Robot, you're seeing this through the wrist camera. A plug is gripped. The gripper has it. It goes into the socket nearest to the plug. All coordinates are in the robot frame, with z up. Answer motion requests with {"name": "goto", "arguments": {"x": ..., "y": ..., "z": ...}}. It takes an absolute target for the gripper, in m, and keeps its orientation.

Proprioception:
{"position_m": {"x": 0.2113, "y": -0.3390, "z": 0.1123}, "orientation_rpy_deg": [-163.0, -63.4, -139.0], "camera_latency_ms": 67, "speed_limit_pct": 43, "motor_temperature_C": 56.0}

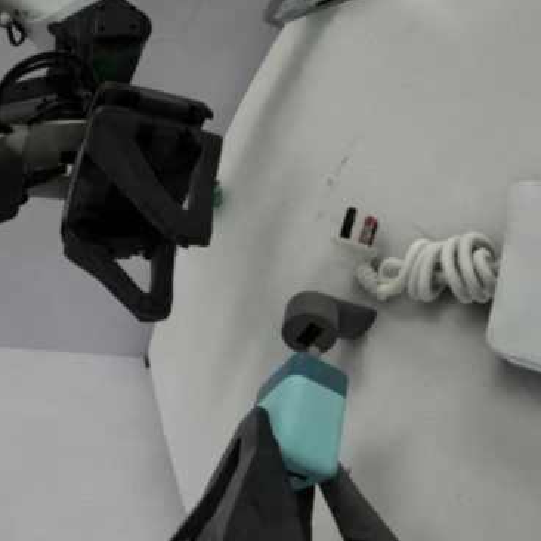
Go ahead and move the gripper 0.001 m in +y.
{"name": "goto", "arguments": {"x": 0.2113, "y": -0.3380, "z": 0.1123}}

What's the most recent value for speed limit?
43%
